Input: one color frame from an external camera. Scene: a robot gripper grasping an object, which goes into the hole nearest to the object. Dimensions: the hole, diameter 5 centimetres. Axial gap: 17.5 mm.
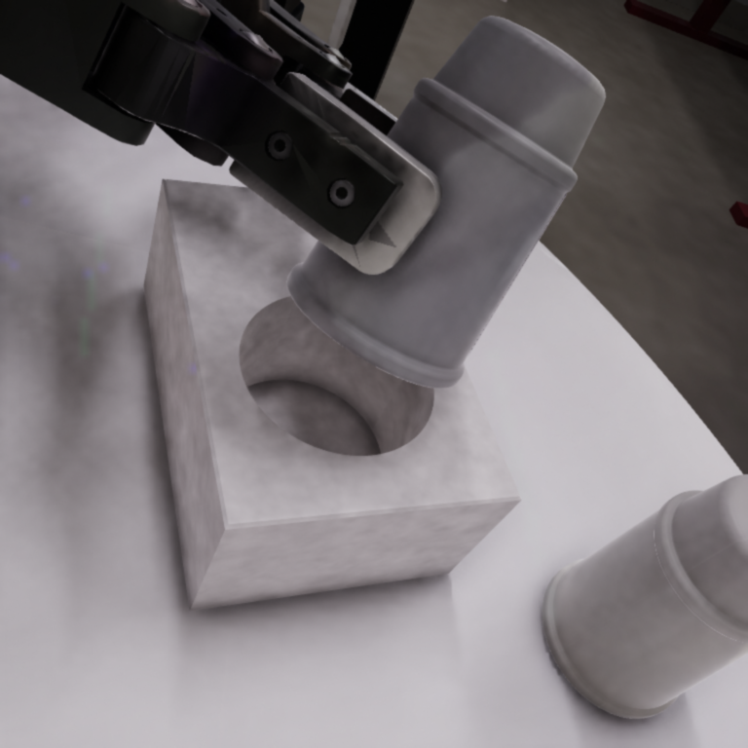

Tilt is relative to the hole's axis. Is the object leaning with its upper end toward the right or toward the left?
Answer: Its upper end is leaning toward the right.
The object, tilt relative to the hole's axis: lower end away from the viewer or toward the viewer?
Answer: Toward
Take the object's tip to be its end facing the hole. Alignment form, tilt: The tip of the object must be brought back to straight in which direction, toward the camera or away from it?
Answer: The tip must be brought back 26° away from the camera.
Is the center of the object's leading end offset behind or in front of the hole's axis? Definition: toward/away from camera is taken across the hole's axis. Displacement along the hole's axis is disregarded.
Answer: In front
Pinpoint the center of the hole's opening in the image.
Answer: (340, 368)
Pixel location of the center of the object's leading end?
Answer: (372, 331)
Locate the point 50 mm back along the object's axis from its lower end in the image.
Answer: (493, 131)
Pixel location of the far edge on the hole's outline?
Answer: (372, 308)
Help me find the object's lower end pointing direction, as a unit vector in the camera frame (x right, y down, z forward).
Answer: [-0.49, 0.80, 0.34]
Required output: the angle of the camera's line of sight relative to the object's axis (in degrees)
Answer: 73 degrees
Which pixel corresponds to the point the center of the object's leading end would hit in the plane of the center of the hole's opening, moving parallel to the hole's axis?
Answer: (347, 378)
